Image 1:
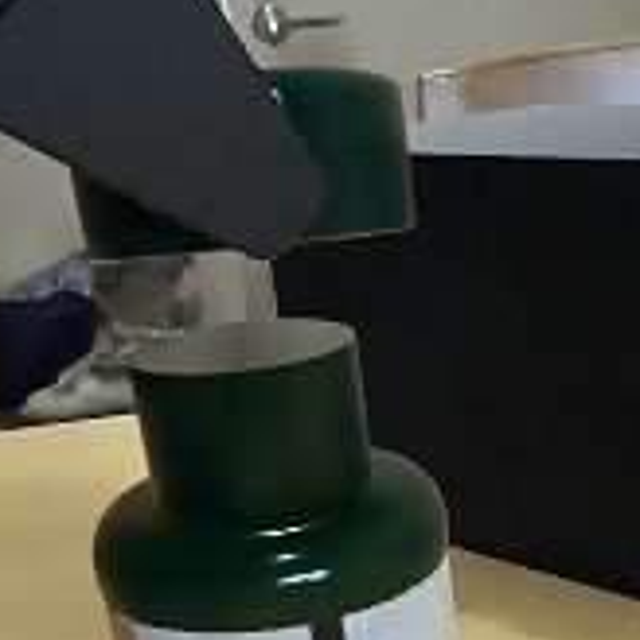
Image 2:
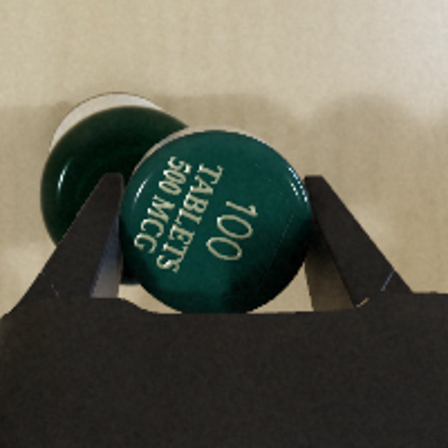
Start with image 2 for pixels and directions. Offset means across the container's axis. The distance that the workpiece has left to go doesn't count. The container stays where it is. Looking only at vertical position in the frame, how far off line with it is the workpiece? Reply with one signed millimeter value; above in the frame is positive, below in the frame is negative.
+4.0 mm

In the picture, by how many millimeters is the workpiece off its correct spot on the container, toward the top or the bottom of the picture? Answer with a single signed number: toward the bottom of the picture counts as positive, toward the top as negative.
-4.0 mm

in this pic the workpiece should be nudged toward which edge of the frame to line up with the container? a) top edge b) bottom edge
b

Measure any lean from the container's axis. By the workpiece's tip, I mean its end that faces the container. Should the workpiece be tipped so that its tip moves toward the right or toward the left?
Its tip should move toward the left.

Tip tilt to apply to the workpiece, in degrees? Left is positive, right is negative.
+8°

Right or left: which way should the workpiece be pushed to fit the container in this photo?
It should be pushed to the left.

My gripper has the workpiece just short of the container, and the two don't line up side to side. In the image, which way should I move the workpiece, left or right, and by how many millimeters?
Left, 15.3 mm
